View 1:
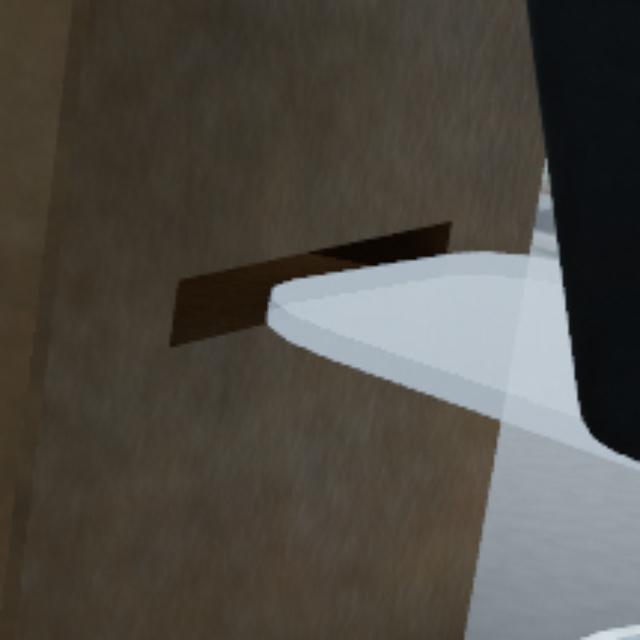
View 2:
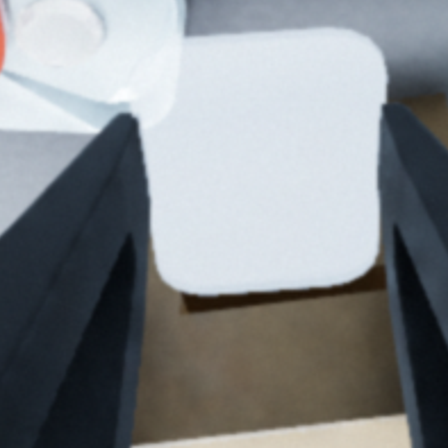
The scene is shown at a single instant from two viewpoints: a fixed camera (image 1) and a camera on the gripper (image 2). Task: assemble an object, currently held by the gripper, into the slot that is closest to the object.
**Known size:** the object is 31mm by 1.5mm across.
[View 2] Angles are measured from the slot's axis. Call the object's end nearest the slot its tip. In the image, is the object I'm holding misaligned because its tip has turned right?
No
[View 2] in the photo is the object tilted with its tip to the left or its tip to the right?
left
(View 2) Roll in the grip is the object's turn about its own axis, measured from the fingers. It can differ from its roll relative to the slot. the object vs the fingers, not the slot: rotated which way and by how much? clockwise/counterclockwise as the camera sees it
counterclockwise, 3°
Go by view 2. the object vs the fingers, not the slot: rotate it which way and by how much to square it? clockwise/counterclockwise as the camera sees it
clockwise, 3°
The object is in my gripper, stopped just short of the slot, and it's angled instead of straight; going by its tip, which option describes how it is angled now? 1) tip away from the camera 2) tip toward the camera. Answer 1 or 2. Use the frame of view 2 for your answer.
2
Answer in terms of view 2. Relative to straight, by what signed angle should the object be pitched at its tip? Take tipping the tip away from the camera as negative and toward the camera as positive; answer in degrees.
-5°
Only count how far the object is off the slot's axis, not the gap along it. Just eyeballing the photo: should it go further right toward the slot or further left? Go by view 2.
It should go further right.
